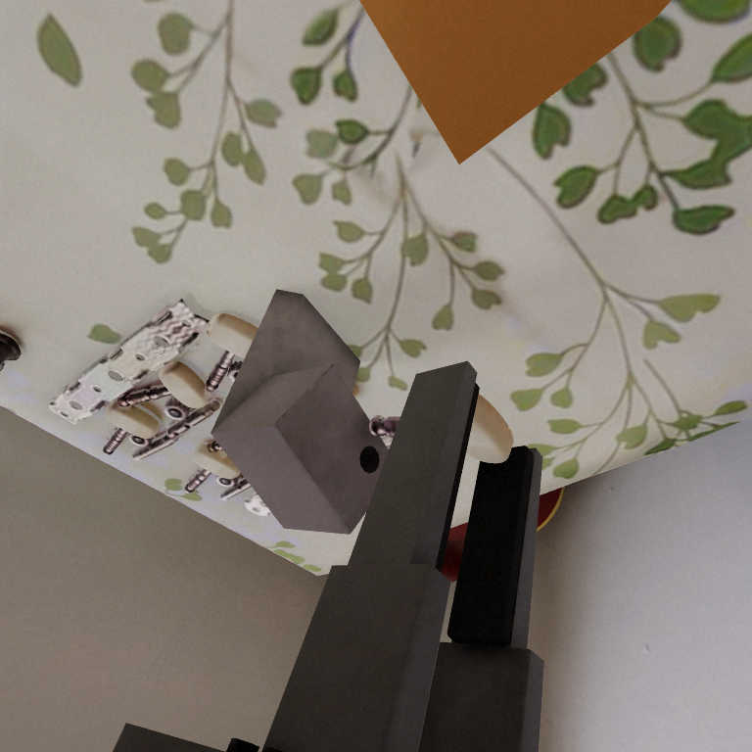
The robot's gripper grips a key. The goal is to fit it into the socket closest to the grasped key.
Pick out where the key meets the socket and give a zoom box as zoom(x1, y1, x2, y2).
zoom(300, 350, 460, 510)
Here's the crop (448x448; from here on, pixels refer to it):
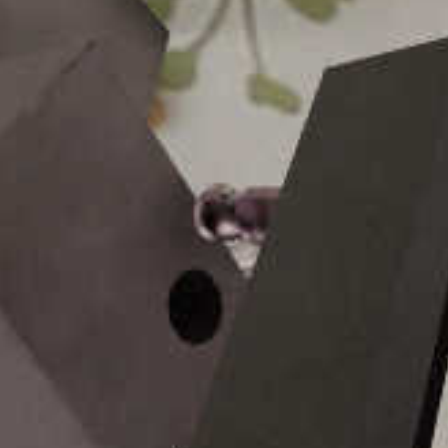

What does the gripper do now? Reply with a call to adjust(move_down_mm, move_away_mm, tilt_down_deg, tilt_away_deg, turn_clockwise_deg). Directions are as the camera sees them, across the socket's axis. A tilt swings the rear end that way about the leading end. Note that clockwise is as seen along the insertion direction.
adjust(8.8, -2.1, -4, -1, 0)

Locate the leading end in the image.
(211, 214)

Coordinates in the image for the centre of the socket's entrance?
(195, 307)

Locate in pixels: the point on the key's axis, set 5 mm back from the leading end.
(249, 214)

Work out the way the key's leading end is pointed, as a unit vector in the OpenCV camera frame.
[-0.71, 0.06, 0.70]

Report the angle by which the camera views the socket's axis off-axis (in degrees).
44°

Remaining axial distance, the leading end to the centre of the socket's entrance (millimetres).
0.9 mm

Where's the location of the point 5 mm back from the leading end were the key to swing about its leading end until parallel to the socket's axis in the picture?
(249, 210)

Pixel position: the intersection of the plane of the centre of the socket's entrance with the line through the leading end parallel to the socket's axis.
(205, 214)
